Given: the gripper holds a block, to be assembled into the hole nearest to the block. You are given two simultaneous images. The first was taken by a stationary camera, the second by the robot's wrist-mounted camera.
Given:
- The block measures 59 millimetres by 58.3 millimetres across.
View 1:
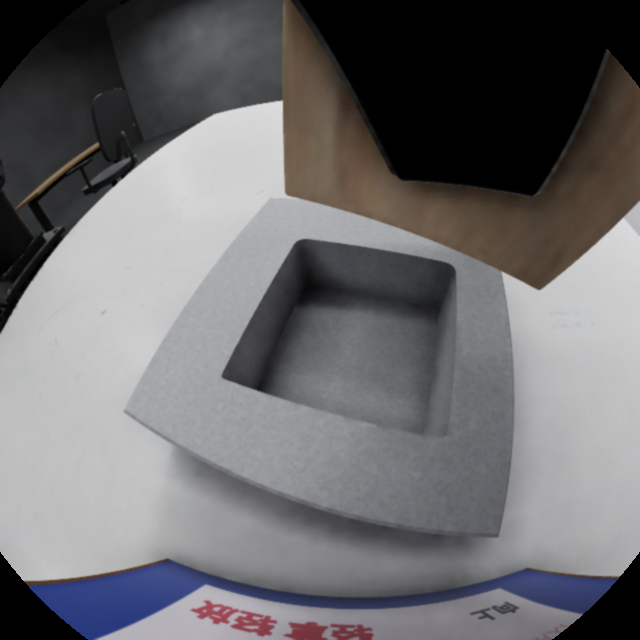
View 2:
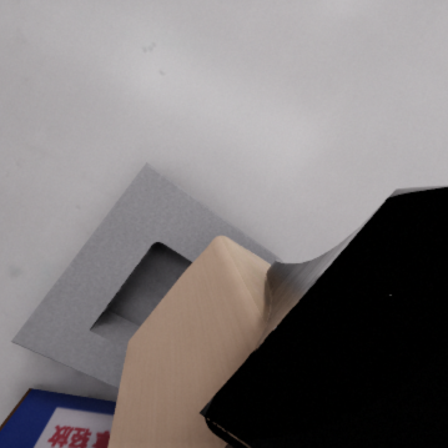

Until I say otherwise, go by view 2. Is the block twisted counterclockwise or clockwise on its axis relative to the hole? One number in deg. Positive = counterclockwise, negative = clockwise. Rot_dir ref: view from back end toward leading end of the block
-1
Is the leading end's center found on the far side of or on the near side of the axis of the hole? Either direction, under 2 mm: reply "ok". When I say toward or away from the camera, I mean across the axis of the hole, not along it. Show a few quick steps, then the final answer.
View 2: leading end at [227, 313], hole at [169, 310]
View 1: leading end at [432, 166], hole at [356, 312]
Let g be the gap along the axis, d the offset away from view 2's camera, and s the offset to the right in view 2
s ≈ 28.0 mm
In view 2 it looks -0.7 mm out along the axis: 0.43 g + 0.88 d - 0.2 s = -0.7
In view 1 it looks 39.5 mm out along the axis: 0.61 g - 0.72 d + 0.35 s = 39.5
Solving: g = 35.0 mm, d = -11.6 mm
Answer: near side
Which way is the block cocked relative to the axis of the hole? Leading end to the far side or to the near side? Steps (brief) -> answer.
Leading end at [227, 313]
20 mm back along its center line: [239, 350]
If it were straight, that would be at [236, 339]
The difference has a component of 13.0 px to the far side
At about 2.57 px/mm, that's 13.0 / 2.57 = 5.1 mm
Its back end leans asin(5.1 / 20) = 15° that way, so its leading end points to the near side
Answer: near side
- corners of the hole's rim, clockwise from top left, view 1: [297, 237], [455, 264], [446, 438], [219, 377]
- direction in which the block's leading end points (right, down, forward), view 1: [-0.07, 0.40, 0.91]
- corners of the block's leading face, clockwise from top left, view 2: [217, 228], [309, 290], [234, 376], [127, 341]
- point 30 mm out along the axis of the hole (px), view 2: [164, 341]
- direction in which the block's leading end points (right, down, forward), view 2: [-0.30, -0.34, 0.89]
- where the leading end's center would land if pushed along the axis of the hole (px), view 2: [218, 285]
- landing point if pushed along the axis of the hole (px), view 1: [415, 262]
